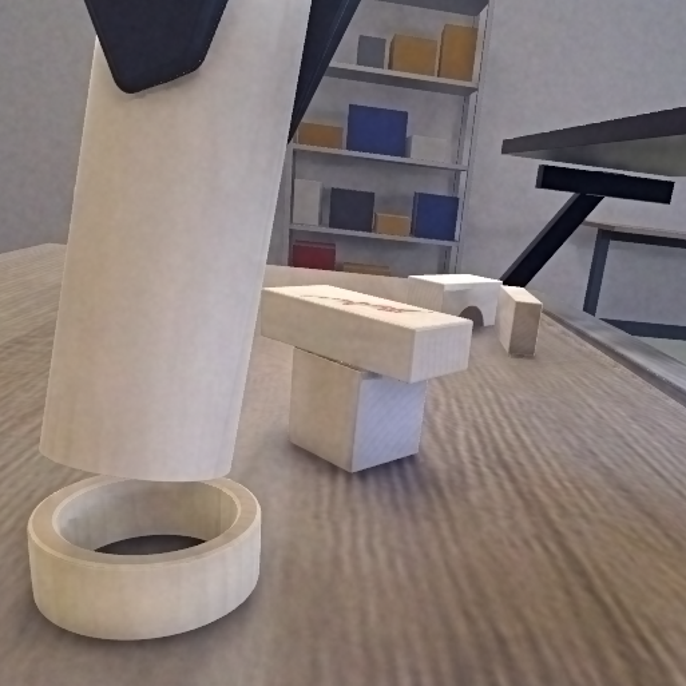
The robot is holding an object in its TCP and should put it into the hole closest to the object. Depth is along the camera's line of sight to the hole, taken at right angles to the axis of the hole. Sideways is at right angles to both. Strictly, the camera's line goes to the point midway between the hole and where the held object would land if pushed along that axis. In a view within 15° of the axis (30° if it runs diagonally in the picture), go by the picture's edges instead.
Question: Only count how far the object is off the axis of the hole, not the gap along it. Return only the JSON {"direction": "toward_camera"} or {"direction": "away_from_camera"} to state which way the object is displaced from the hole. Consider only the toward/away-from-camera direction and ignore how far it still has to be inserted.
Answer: {"direction": "toward_camera"}
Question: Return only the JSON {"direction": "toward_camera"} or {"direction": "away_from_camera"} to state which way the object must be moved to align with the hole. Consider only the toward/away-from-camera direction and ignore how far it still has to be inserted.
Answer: {"direction": "away_from_camera"}
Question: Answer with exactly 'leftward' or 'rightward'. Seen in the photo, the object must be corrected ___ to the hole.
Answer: rightward
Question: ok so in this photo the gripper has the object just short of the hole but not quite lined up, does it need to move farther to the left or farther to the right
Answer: farther to the right
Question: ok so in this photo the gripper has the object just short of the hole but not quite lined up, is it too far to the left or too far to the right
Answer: too far to the left
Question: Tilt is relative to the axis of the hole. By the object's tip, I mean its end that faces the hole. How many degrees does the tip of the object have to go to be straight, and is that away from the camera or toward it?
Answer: 10°, away from the camera
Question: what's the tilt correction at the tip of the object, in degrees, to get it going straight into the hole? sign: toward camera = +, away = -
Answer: -10°
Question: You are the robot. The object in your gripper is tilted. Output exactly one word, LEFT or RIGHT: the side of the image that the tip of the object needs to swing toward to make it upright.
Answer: RIGHT
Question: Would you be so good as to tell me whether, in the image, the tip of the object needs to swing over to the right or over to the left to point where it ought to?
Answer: It needs to swing 9° over to the right.
